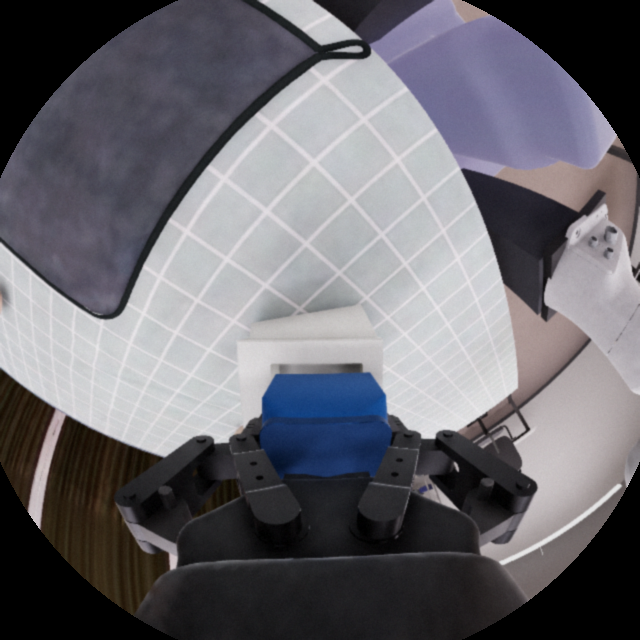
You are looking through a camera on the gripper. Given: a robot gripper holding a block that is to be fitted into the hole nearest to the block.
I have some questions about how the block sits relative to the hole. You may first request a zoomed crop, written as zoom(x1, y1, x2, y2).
zoom(220, 310, 440, 530)
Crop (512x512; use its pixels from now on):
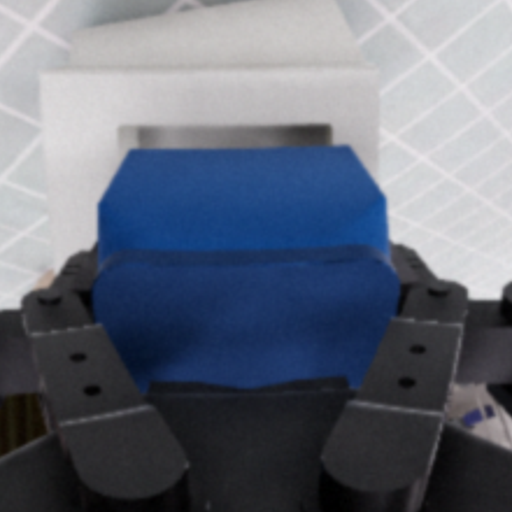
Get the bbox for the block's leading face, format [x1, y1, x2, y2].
[127, 144, 351, 331]
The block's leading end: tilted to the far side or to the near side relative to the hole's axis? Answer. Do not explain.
Near side
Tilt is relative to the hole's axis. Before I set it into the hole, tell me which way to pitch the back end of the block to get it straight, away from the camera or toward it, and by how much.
Toward the camera by 4°
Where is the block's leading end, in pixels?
(241, 248)
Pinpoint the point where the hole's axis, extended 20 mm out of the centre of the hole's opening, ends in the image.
(217, 253)
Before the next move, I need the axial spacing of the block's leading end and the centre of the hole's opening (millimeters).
9.6
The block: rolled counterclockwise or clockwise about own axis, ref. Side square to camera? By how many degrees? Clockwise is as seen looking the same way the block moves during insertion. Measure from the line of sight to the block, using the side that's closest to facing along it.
1° clockwise
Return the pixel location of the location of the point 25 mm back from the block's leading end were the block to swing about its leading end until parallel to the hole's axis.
(233, 285)
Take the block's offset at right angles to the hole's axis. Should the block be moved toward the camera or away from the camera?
toward the camera
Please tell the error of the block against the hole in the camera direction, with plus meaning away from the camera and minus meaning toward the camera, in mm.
+1.3 mm
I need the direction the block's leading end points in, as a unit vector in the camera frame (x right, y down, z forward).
[0.00, -0.08, 1.00]
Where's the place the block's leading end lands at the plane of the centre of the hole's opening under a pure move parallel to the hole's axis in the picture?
(243, 236)
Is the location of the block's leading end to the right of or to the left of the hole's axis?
Right
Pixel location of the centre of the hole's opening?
(225, 228)
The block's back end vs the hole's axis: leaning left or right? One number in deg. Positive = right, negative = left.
6
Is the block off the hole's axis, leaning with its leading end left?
Yes
